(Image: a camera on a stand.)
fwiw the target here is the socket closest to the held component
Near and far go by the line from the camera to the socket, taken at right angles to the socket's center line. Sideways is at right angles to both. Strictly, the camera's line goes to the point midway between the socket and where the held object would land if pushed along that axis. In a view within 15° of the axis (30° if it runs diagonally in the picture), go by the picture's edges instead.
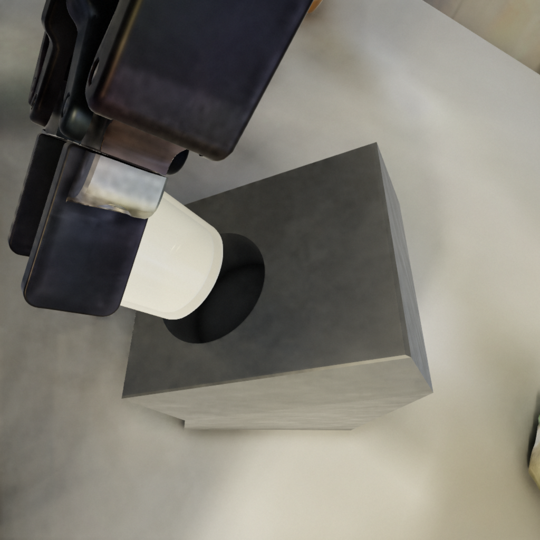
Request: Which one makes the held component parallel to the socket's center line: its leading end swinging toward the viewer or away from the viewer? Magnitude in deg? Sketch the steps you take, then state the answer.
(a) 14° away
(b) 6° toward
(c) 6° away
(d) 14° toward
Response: If it were straight, the held component would be seen about 46° from end-on
It's seen about 60° from end-on
Its tail end leans 60 - 46 = 14° away from the viewer, so its leading end points toward the viewer
Answer: a
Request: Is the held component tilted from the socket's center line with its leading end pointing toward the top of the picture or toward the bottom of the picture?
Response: up
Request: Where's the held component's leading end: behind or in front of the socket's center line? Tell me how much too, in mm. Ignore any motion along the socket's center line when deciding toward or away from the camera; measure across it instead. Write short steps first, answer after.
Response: Leading end at (193, 273), socket at (210, 285)
Gap along the axis ≈ 5.8 mm
Pushed straight in, it lands at (202, 281)
Its miss has a component of 8.6 px away from the viewer
Scale that way ≈ 2.13 px/mm
Offset = 8.6 / 2.13 = 4.0 mm
Answer: behind, 4.0 mm
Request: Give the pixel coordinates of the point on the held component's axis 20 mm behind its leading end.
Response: (141, 248)
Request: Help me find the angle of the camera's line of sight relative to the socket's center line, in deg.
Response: 43°
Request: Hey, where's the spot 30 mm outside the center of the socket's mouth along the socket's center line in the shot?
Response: (154, 240)
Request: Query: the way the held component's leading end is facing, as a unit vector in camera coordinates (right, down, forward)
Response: [0.68, 0.40, 0.61]
